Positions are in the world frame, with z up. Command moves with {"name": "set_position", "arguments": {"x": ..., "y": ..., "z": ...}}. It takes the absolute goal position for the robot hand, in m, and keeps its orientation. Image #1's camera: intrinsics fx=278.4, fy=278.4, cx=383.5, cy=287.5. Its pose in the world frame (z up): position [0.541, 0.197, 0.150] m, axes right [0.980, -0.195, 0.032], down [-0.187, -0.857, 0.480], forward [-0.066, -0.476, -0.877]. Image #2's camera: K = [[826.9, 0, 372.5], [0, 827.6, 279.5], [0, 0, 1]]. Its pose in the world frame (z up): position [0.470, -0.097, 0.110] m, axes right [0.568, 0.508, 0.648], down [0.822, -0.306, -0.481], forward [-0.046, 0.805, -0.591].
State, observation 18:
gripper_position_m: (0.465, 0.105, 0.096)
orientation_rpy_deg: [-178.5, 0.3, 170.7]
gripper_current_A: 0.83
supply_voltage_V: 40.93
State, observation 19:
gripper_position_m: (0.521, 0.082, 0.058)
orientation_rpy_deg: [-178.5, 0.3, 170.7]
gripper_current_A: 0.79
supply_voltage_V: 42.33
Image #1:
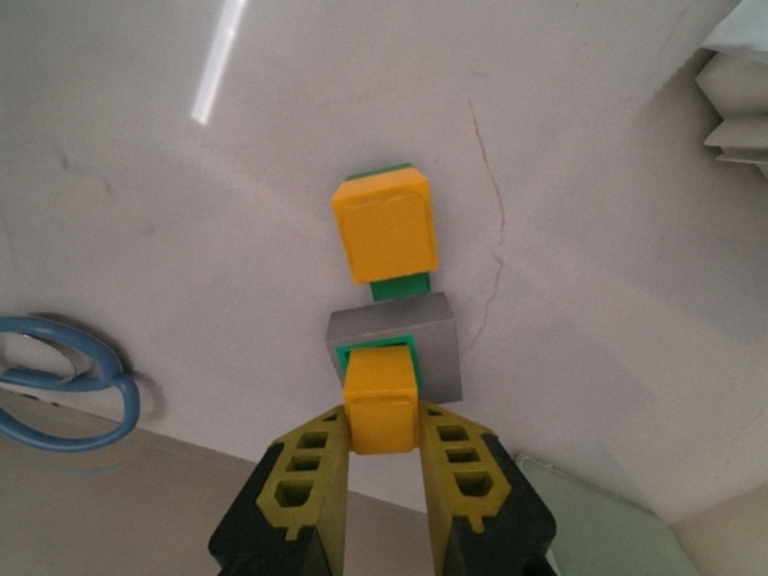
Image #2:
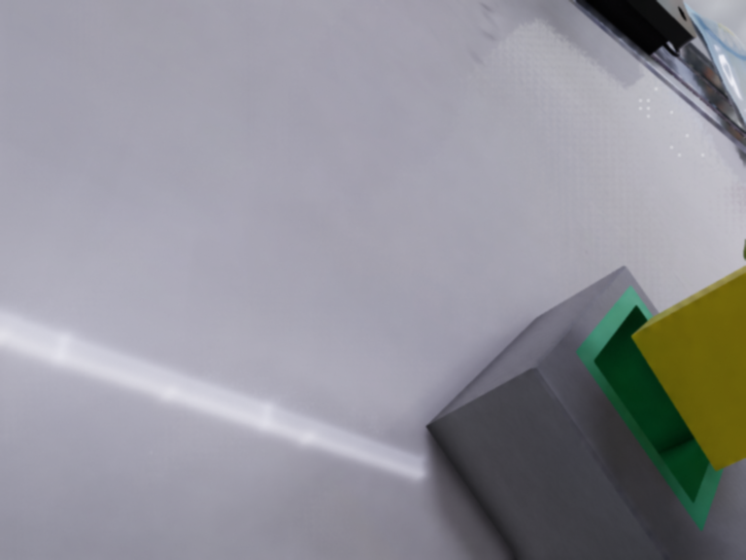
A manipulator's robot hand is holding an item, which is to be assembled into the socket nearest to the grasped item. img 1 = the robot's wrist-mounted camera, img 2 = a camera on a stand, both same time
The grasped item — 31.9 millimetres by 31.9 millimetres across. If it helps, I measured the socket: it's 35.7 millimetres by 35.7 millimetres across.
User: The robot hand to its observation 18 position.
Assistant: {"name": "set_position", "arguments": {"x": 0.465, "y": 0.105, "z": 0.096}}
